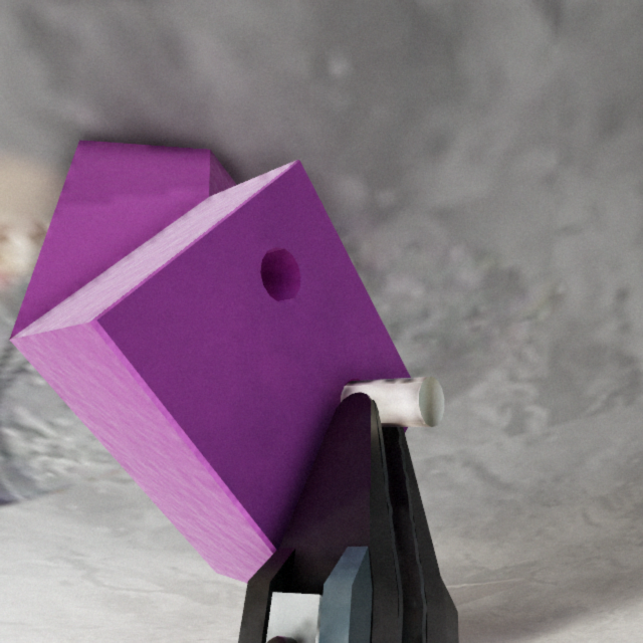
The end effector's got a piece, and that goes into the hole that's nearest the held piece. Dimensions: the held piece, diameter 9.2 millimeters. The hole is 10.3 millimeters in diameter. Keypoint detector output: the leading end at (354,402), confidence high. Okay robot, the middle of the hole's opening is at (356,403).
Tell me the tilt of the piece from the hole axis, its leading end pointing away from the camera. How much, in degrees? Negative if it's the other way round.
0.9
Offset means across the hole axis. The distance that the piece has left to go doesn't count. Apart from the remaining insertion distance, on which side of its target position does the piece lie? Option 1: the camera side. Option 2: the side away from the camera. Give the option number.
1
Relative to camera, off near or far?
Near
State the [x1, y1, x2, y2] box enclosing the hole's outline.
[340, 378, 370, 428]
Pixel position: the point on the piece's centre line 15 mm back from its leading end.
(419,401)
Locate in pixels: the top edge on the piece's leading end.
(354,380)
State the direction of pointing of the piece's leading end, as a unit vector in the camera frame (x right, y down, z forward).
[-0.74, 0.12, 0.66]
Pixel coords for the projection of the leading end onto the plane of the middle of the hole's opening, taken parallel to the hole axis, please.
(348,402)
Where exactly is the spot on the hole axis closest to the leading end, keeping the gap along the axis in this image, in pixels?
(362,403)
